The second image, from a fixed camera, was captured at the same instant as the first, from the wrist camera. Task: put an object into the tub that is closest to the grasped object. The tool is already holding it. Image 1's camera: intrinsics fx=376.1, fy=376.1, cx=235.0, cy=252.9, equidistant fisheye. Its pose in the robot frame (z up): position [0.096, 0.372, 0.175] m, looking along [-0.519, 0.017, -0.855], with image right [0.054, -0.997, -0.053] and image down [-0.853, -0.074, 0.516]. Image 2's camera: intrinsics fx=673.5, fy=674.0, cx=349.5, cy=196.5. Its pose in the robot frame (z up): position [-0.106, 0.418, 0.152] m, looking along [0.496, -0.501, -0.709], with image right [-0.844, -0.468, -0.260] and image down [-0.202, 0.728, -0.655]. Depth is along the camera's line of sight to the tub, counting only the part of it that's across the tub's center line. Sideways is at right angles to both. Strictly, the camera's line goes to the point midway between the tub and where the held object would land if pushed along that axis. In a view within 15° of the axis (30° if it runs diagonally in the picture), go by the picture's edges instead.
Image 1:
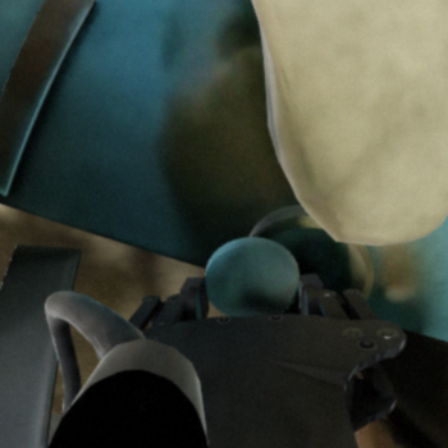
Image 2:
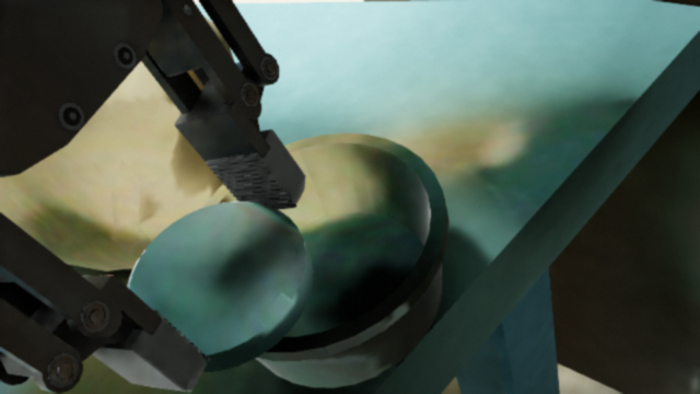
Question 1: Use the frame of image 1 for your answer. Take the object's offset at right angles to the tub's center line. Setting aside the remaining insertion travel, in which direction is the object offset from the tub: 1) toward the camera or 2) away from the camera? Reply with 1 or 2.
1

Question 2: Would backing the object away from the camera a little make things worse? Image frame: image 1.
No

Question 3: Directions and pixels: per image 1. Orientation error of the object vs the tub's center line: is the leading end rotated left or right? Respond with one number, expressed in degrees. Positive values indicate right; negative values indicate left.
-1

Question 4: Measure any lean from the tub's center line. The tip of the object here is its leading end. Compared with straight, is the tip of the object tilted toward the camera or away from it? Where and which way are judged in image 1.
The tip is tilted 3° toward the camera.

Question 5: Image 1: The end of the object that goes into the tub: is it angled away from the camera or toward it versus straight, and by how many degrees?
Toward the camera, 3°

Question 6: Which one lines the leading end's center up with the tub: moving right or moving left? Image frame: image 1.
Right

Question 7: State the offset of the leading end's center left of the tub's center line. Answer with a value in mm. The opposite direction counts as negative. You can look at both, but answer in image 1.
24.5
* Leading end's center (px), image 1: (252, 274)
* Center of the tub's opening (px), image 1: (303, 284)
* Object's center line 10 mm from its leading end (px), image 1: (252, 287)
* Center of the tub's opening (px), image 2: (309, 229)
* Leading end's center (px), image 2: (227, 293)
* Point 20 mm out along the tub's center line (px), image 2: (284, 177)
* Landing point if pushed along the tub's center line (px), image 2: (234, 302)
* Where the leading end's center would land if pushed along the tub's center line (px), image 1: (252, 269)
